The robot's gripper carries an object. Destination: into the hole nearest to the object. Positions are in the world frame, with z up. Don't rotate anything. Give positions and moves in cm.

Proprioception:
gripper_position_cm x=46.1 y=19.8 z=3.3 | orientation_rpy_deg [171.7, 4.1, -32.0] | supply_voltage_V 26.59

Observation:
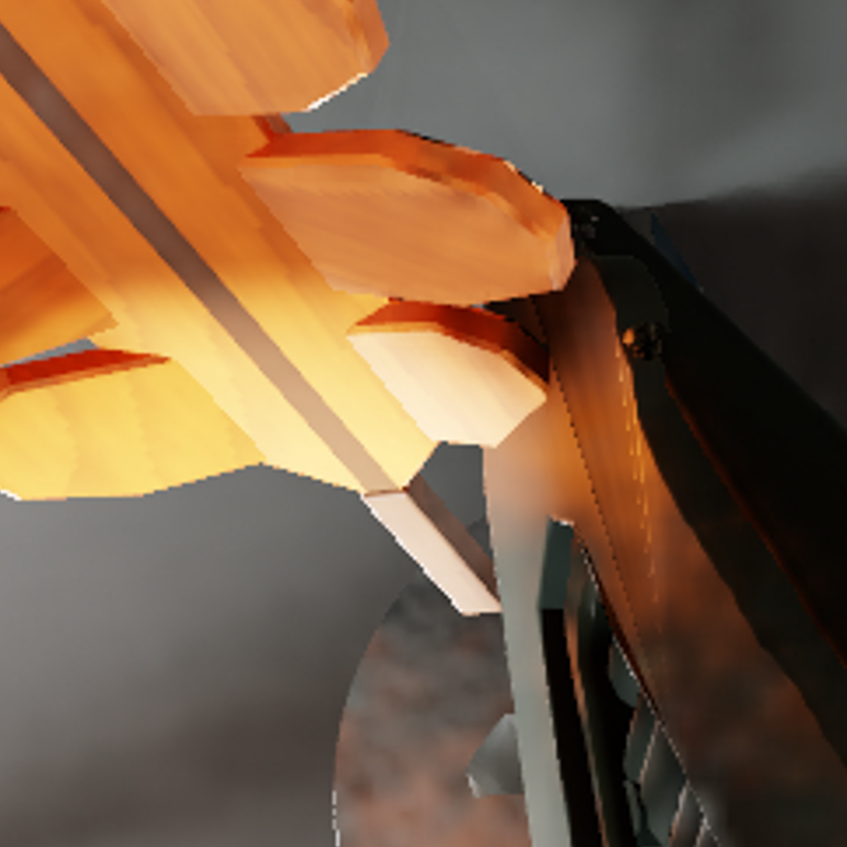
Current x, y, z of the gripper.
x=46.1 y=19.8 z=3.3
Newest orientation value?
[171.7, 4.1, -32.0]
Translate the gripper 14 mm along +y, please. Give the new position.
x=46.1 y=21.2 z=3.3
